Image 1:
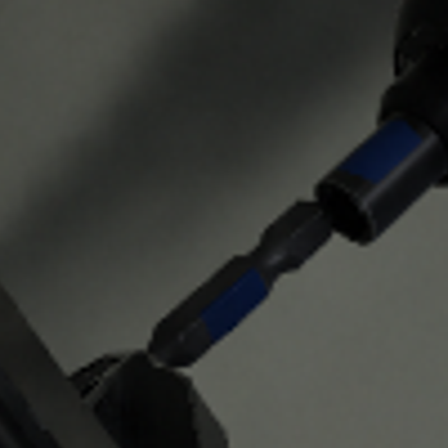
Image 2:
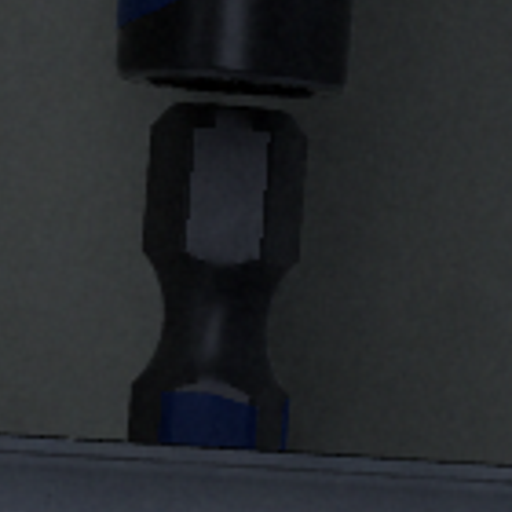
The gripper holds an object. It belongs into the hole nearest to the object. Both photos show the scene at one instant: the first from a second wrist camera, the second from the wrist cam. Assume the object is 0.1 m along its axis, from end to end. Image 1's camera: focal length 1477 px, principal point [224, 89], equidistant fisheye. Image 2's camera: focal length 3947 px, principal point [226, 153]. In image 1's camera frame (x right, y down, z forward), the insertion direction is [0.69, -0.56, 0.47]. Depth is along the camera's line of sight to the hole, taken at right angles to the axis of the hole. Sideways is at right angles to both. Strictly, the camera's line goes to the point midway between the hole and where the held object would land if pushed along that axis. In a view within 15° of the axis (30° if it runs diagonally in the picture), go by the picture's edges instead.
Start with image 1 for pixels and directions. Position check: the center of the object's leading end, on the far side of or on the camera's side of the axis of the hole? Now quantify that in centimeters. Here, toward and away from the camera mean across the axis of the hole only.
0.45 cm to the far side
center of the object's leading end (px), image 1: [318, 217]
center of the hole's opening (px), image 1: [344, 213]
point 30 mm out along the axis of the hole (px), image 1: [174, 367]
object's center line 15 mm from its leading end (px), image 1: [236, 290]
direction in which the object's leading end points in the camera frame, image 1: [0.69, -0.56, 0.45]
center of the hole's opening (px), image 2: [231, 86]
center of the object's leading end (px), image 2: [231, 107]
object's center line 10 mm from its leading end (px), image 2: [214, 329]
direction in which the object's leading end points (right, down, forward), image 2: [0.08, -1.00, 0.03]
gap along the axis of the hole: 0.07 cm
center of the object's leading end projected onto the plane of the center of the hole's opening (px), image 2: [232, 92]
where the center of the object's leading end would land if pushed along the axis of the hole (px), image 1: [321, 213]
